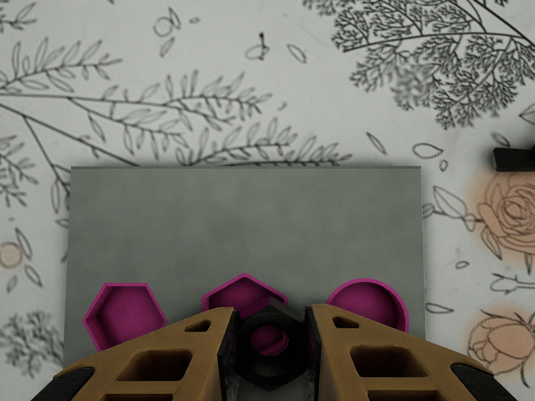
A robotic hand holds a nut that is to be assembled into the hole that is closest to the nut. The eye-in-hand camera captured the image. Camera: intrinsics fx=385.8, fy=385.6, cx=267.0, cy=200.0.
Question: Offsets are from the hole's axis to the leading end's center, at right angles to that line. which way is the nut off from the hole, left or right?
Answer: right

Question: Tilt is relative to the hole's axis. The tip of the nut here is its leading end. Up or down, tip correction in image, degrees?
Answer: Down 3°

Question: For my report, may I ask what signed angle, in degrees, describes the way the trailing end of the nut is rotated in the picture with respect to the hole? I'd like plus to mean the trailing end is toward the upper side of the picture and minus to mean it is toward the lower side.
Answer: -3°

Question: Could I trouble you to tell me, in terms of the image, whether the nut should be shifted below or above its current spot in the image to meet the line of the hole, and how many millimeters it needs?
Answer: Above, 2.5 mm

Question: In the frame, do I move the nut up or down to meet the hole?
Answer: up
